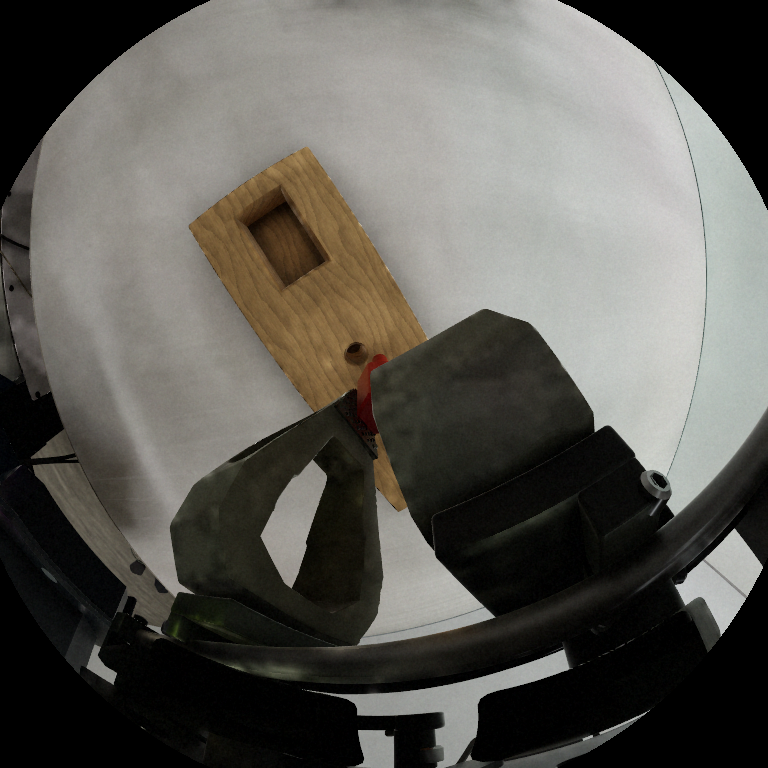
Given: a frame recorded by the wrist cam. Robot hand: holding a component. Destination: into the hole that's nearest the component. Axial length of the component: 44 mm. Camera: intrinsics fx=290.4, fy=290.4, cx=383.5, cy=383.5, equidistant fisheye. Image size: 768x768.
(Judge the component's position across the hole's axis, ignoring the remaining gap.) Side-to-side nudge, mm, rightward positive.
-10.0 mm

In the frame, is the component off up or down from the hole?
down

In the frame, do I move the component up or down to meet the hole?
up

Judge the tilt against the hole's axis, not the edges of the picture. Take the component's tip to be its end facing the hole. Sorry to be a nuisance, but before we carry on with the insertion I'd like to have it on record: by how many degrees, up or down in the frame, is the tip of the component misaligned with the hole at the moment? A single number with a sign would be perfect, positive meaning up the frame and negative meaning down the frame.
+11.2°

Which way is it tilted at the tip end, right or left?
right
